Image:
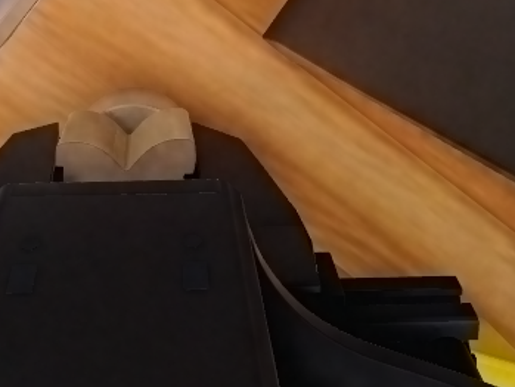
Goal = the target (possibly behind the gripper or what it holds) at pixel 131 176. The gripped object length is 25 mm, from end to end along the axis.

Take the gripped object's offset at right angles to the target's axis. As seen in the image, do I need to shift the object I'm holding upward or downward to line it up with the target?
downward
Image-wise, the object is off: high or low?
High
